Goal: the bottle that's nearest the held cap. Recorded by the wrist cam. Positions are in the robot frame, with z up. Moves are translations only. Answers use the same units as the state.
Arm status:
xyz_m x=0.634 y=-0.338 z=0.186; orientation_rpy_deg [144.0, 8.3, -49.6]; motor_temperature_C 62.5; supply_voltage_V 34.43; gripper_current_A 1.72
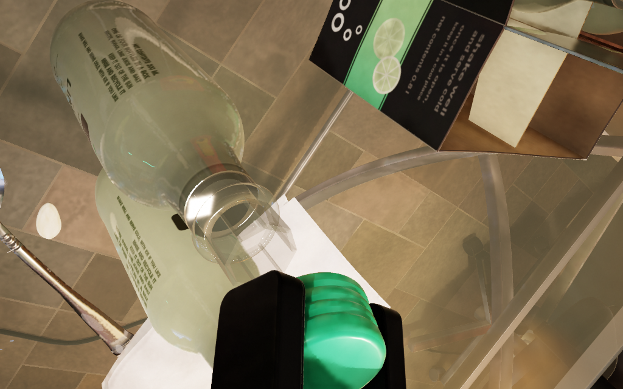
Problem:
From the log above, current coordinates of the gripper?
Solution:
x=0.634 y=-0.338 z=0.186

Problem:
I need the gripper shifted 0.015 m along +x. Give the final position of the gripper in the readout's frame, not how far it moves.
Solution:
x=0.649 y=-0.338 z=0.186

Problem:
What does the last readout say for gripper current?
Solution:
1.72 A

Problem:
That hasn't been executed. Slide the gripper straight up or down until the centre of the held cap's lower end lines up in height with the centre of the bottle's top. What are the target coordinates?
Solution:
x=0.634 y=-0.338 z=0.163
